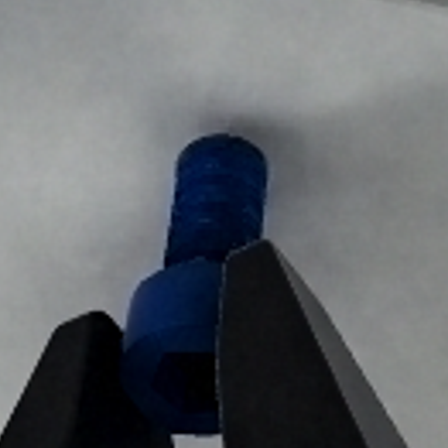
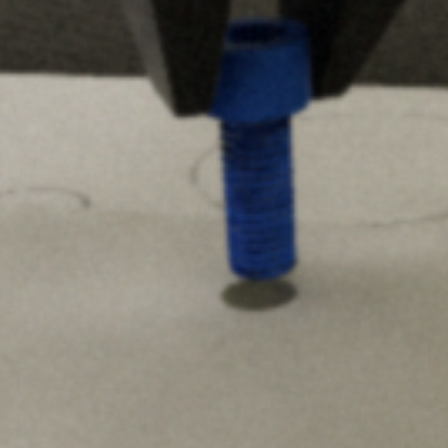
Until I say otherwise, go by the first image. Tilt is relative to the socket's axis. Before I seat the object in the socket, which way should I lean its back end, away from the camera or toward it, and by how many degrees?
Toward the camera, by 3 degrees.

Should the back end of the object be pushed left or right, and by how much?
Left, 2°

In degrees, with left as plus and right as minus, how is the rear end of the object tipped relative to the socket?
-2°

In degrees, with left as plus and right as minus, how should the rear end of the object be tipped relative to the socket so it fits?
+2°

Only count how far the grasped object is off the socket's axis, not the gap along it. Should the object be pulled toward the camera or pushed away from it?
pushed

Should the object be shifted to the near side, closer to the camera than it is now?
No
